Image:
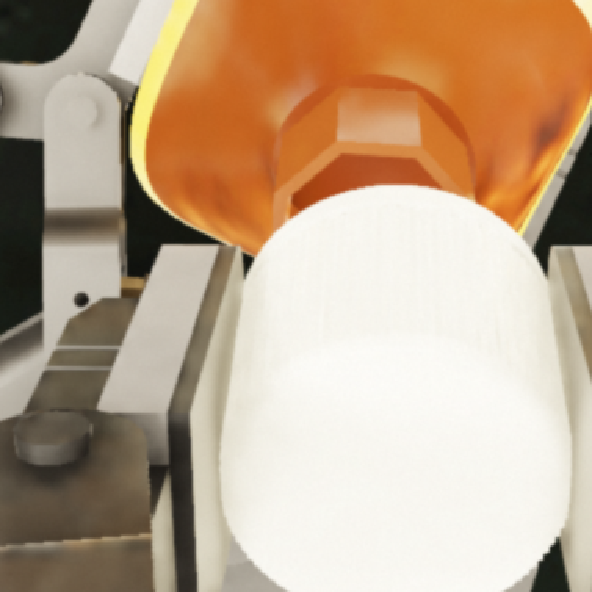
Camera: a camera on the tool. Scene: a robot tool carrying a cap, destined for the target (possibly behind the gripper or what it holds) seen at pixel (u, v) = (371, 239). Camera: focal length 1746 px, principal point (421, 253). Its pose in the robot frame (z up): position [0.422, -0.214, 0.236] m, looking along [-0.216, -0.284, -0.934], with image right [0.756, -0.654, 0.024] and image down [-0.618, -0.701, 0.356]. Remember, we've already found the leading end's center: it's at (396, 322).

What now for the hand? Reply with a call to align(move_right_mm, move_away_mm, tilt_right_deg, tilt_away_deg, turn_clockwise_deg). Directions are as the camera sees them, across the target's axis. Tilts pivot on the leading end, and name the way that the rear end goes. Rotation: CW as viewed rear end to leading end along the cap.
align(-2.3, 2.3, 0, -9, 0)

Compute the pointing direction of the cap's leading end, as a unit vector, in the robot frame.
[0.11, 0.11, -0.99]

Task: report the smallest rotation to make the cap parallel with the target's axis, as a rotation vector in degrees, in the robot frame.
[-7, 6, 0]

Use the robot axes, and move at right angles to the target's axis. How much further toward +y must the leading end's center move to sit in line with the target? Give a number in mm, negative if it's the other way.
-0.2

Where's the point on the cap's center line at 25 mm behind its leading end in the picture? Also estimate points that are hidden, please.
(397, 489)

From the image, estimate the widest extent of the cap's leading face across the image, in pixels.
314 px

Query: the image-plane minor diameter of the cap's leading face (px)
265 px

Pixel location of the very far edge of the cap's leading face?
(396, 450)

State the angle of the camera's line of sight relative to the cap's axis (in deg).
32°

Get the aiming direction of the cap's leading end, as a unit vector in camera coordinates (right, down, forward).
[-0.02, -0.50, 0.87]

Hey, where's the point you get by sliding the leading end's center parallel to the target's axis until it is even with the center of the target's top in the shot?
(393, 219)

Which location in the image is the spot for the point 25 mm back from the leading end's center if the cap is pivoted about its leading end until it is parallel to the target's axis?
(399, 446)

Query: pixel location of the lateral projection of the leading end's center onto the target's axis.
(370, 345)
